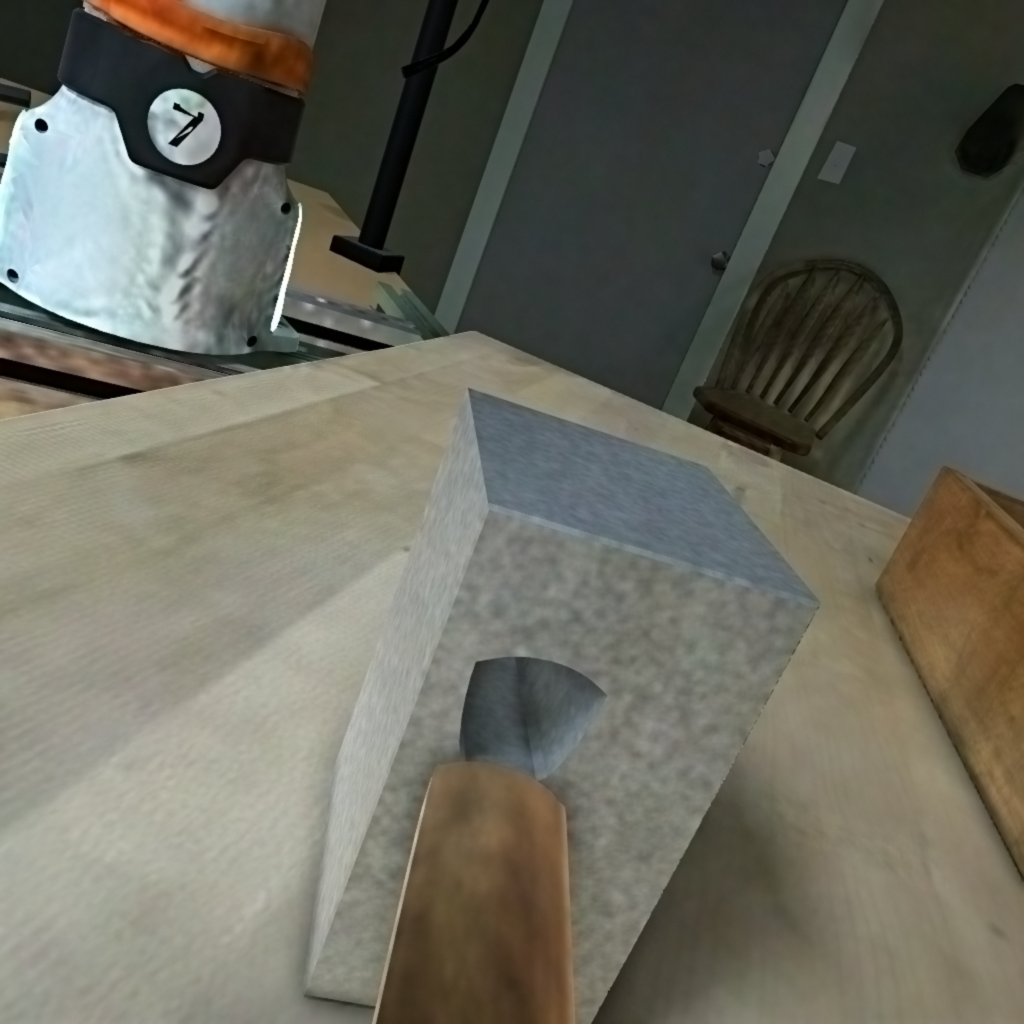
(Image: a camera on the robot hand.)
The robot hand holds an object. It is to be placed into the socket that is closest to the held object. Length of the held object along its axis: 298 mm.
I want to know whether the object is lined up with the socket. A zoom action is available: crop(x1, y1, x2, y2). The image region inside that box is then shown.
crop(280, 604, 700, 1024)
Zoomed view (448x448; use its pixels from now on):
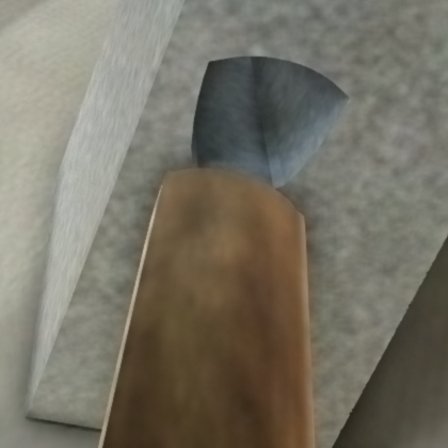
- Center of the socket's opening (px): [261, 122]
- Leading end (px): [217, 230]
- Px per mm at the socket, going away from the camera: 8.4
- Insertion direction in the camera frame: [-0.09, -0.39, 0.91]
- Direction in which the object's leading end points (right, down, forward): [0.05, -0.37, 0.93]
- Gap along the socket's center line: 12 mm
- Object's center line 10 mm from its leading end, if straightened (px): [225, 321]
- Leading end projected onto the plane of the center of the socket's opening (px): [209, 145]

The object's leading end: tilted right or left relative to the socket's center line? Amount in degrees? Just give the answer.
Right, 8°

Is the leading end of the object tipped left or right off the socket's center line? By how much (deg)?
Right, 8°

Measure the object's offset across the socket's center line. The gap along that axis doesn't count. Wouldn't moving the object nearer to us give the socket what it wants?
Yes

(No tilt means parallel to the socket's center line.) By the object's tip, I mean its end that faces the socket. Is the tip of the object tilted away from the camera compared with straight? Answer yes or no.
yes

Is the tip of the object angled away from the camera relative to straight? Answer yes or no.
yes
